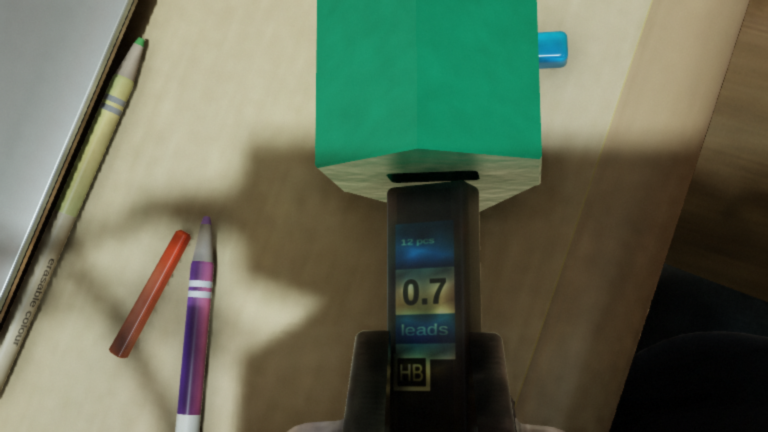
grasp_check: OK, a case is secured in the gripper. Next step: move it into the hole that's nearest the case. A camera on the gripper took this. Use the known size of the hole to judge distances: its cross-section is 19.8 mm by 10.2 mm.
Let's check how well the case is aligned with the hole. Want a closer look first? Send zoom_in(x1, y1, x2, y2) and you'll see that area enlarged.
zoom_in(210, 12, 630, 432)
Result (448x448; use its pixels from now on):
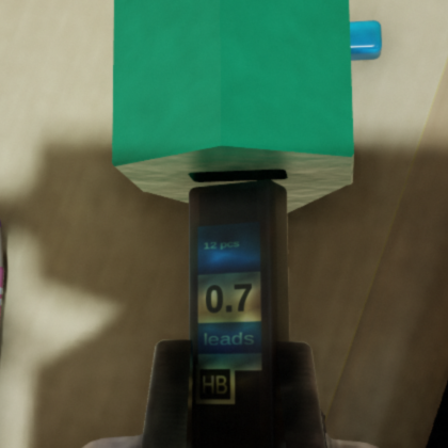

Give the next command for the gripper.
Roll the case 17° clockwise, as seen from its back end. Then slide it straight in.

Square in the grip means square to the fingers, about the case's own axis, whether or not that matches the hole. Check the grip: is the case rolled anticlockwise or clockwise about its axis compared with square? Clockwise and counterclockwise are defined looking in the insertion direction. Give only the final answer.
Anticlockwise

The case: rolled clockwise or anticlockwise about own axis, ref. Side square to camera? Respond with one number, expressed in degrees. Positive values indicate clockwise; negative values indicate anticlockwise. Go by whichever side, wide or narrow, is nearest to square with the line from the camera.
-23
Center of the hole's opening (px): [238, 175]
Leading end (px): [237, 186]
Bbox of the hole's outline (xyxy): [186, 168, 288, 182]
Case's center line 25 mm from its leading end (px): [238, 308]
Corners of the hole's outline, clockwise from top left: [186, 172], [285, 168], [288, 179], [194, 182]
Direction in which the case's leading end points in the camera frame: [0.00, -0.98, 0.18]
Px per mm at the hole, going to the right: 4.9
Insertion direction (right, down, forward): [0.00, -0.99, 0.16]
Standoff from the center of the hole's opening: 2.2 mm
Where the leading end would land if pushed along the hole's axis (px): [237, 175]
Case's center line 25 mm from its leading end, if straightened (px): [238, 309]
